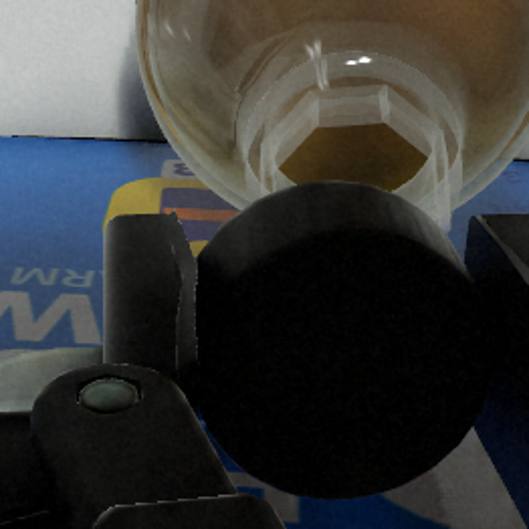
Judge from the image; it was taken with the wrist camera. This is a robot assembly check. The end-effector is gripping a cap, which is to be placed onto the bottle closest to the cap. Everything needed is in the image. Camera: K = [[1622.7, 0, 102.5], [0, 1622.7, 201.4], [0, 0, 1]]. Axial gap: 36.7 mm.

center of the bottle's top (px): (356, 201)
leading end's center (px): (323, 315)
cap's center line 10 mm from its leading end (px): (341, 359)
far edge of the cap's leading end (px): (327, 444)
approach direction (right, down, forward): [0.12, -0.41, 0.90]
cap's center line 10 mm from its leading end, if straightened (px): (323, 364)
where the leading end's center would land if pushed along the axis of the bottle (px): (323, 175)

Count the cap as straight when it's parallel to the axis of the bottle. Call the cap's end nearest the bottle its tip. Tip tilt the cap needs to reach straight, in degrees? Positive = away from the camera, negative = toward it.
-3°

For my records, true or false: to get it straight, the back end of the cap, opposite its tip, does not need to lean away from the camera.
False

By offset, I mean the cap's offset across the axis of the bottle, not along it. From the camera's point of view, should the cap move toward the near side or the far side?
Toward the far side.

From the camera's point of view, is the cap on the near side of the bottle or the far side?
The near side.

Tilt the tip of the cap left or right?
Right
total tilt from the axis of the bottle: 10°
